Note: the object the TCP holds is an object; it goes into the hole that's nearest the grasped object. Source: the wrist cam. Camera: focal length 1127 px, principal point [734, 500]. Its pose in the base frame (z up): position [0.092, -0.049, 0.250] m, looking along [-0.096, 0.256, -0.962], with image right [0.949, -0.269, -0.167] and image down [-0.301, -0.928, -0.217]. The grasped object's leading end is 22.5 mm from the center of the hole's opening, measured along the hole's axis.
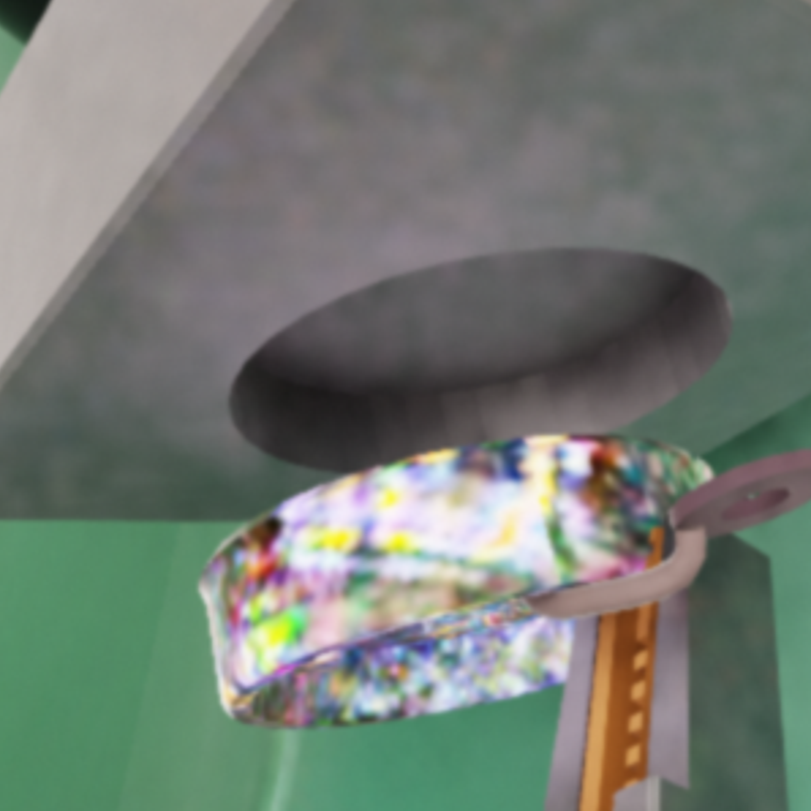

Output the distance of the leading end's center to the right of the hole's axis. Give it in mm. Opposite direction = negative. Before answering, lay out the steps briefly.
Leading end at [471, 529], hole at [496, 380]
Gap along the axis ≈ 22.5 mm
Pushed straight in, it lands at [441, 393]
Its miss has a component of 56.4 px to the left
Scale that way ≈ 6.6 px/mm
Offset = 56.4 / 6.6 = 8.5 mm
Answer: -8.5
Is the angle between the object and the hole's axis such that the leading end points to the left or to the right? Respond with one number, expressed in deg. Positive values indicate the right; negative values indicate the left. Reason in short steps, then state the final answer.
Leading end at [471, 529]
20 mm back along its center line: [499, 658]
If it were straight, that would be at [500, 659]
The difference has a component of 1.0 px to the left
At about 7.1 px/mm, that's 1.0 / 7.1 = 0.1 mm
Its back end leans asin(0.1 / 20) = 0° that way
Answer: 0
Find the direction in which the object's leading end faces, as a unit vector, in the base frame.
[0.00, 1.00, -0.02]
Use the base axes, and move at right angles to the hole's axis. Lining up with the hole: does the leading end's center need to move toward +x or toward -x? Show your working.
Move to the right ≈ 8.6 mm, along [0.95, 0.00, -0.31]
Move away from the viewer ≈ -0.8 mm, along [-0.31, 0.00, -0.95]
x: 8.6 × 0.95 + -0.8 × -0.31 = 8.4 mm
Answer: +x
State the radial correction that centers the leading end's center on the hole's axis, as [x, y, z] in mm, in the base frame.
[8.4, 0.0, -1.9]
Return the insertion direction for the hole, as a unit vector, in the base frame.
[0.00, 1.00, 0.00]
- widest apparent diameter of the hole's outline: 511 px
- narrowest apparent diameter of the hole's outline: 208 px
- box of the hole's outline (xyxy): [229, 247, 732, 476]
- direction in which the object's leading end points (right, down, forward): [-0.26, -0.92, 0.27]
